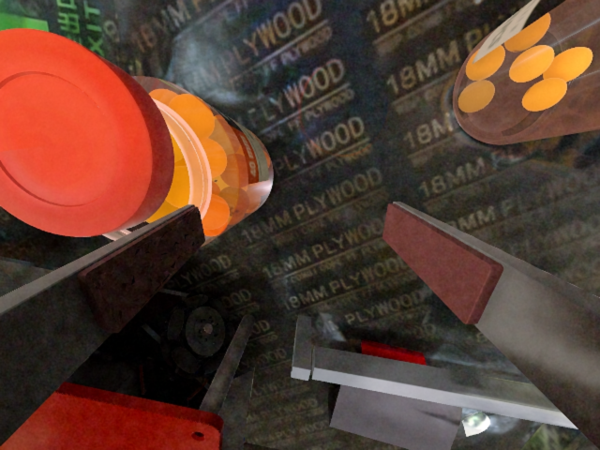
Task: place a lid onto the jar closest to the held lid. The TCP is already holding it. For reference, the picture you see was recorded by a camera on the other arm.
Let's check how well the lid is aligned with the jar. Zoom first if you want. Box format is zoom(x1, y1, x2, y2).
zoom(0, 0, 370, 370)
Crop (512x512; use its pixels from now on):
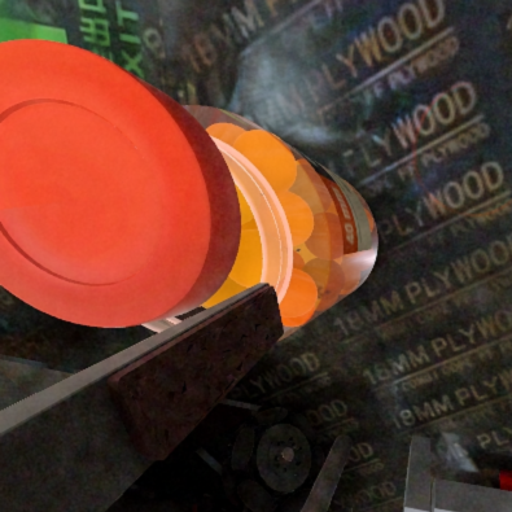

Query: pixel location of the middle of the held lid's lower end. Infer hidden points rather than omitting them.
[122, 206]

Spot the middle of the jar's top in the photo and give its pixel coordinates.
[166, 243]

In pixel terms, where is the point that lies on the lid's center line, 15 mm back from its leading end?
[88, 201]

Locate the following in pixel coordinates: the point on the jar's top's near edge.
[268, 247]

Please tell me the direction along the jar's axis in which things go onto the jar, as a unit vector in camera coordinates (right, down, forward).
[0.07, -0.27, 0.96]

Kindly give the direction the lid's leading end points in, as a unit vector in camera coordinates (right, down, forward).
[-0.01, -0.22, 0.98]

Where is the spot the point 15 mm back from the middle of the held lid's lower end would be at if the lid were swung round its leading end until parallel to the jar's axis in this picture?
[87, 203]

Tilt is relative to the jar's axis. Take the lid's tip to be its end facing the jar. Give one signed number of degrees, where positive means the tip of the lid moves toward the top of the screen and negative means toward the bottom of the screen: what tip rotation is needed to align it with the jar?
3

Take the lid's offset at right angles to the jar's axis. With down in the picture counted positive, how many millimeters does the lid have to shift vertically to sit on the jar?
18.7 mm

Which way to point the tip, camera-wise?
Toward the camera.

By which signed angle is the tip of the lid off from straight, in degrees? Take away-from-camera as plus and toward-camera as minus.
+4°

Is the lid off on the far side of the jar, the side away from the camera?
Yes

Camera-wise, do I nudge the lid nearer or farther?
nearer
